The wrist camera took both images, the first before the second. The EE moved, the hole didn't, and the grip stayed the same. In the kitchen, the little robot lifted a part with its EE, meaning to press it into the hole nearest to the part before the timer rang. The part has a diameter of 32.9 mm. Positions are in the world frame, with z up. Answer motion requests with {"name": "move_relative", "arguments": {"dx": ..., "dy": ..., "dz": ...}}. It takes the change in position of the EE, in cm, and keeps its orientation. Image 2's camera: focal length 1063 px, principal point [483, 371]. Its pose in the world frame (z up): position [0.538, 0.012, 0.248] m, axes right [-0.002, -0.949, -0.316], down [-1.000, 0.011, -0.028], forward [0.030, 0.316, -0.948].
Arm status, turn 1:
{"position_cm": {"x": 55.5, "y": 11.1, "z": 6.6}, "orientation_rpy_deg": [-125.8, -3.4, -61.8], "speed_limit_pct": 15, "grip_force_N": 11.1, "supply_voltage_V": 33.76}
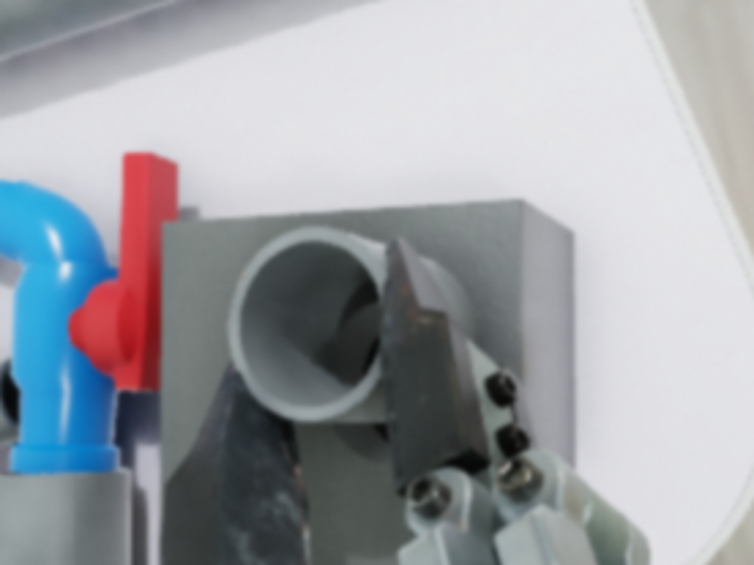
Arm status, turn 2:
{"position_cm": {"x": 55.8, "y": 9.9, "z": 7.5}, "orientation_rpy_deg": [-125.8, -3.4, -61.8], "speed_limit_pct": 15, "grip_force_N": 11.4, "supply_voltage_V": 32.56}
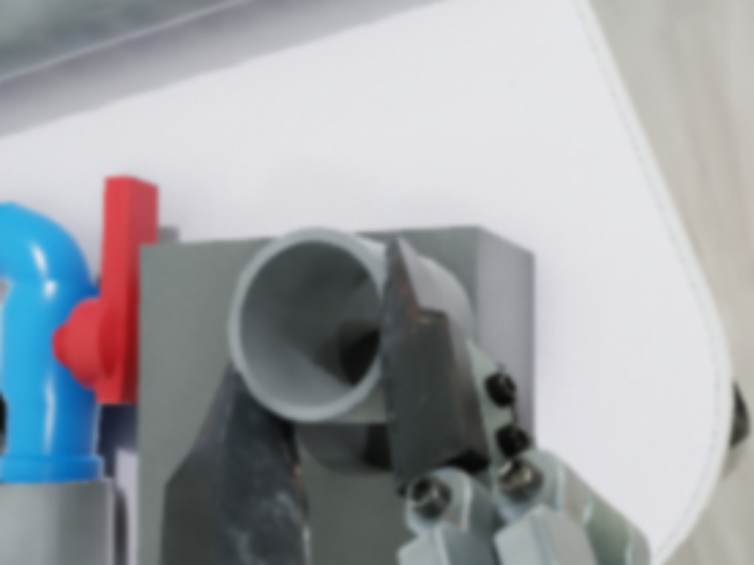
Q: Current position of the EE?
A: {"x": 55.8, "y": 9.9, "z": 7.5}
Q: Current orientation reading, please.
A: [-125.8, -3.4, -61.8]
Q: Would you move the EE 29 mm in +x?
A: {"name": "move_relative", "arguments": {"dx": 2.9, "dy": 0.0, "dz": 0.0}}
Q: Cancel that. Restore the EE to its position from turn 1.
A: {"name": "move_relative", "arguments": {"dx": -0.3, "dy": 1.2, "dz": -0.9}}
